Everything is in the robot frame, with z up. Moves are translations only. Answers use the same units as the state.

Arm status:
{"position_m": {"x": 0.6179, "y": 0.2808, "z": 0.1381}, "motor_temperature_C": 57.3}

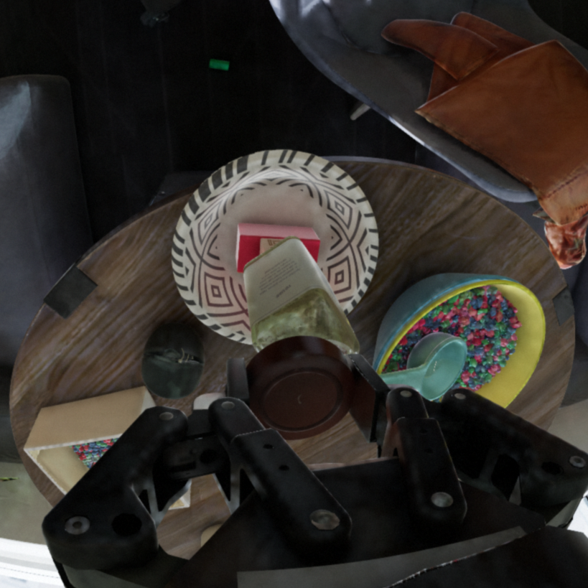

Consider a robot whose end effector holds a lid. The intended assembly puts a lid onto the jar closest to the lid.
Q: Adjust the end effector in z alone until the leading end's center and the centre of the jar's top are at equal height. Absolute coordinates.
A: {"x": 0.6179, "y": 0.2808, "z": 0.1275}
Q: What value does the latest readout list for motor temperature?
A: 57.3 C
